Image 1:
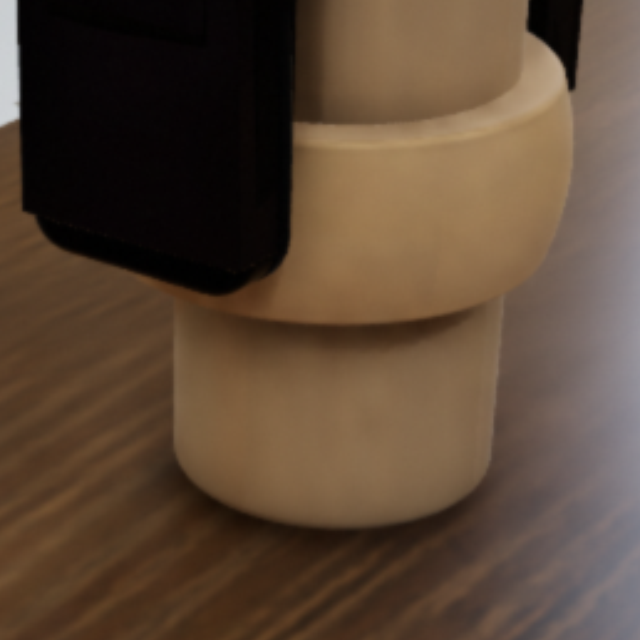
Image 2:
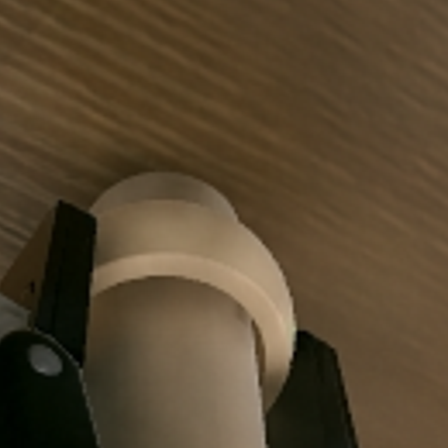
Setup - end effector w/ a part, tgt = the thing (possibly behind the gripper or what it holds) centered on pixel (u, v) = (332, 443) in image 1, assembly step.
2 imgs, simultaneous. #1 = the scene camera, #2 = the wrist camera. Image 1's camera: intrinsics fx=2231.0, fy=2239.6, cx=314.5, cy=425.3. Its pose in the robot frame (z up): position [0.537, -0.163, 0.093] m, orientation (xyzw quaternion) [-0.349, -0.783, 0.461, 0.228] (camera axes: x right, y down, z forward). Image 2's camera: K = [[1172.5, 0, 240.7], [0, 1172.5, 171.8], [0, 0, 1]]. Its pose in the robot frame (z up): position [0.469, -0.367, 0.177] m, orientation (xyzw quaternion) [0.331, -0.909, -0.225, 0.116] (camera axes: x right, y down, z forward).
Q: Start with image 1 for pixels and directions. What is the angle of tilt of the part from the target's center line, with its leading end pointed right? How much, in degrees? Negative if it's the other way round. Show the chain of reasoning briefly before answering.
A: Leading end at [320, 227]
10 mm back along its center line: [326, 120]
If it were straight, that would be at [325, 120]
The difference has a component of 1.1 px right
At about 11.62 px/mm, that's 1.1 / 11.62 = 0.1 mm
Its back end leans asin(0.1 / 10) = 1° that way, so its leading end points left
=> -1
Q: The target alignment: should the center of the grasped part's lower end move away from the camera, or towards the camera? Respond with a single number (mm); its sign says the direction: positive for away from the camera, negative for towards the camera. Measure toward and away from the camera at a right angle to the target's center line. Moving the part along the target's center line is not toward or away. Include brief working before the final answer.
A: Image 1: leading end at [320, 227], target at [332, 443]
Image 2: leading end at [162, 301], target at [162, 241]
Let g be the gap along the axis, d the offset away from image 1's camera, and s the offset to the right in image 1
s ≈ -1.9 mm
In image 1 it looks 18.9 mm out along the axis: 0.88 g + 0.48 d = 18.9
In image 2 it looks 0.0 mm across the axis (right is positive): 1.0 d = 0.0
Solving: g = 21.5 mm, d = 0.0 mm
=> 0.0
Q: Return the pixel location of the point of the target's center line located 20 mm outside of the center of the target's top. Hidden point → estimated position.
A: [341, 244]
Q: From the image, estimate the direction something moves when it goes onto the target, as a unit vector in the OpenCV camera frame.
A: [-0.04, 0.88, 0.47]
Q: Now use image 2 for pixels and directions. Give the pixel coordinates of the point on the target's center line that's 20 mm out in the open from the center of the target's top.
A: [162, 305]
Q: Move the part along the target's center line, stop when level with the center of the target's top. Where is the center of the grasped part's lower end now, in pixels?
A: [162, 232]
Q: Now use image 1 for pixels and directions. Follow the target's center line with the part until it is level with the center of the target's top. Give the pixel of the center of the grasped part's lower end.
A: [312, 442]
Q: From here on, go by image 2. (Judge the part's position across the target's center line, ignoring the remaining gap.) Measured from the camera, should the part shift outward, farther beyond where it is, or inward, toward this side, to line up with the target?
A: Outward
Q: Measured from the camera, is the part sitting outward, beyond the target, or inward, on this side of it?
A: Inward
